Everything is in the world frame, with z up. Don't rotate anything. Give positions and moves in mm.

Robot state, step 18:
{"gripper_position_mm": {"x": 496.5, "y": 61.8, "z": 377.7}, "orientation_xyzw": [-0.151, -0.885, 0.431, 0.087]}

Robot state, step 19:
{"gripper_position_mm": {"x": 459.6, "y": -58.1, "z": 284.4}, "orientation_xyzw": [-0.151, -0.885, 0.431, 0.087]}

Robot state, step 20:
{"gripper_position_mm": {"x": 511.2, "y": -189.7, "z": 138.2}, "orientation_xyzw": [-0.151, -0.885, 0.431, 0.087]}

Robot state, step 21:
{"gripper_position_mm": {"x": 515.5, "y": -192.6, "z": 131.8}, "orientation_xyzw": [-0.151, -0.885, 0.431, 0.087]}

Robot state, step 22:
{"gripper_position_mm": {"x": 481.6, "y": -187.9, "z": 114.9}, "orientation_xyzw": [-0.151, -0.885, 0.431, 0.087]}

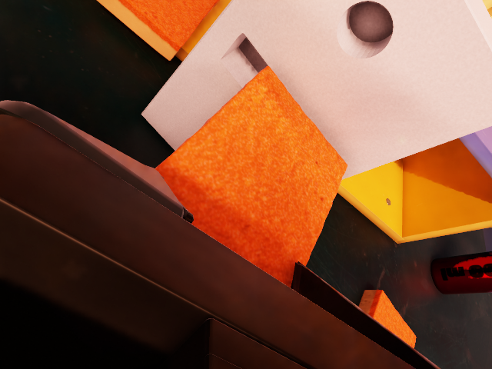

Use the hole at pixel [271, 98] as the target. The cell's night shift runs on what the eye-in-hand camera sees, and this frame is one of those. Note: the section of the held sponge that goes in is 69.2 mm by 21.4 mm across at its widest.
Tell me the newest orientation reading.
[-0.151, -0.885, 0.431, 0.087]
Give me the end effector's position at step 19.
{"x": 459.6, "y": -58.1, "z": 284.4}
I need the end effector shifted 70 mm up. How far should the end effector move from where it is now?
{"x": 0.0, "y": 0.0, "z": 70.0}
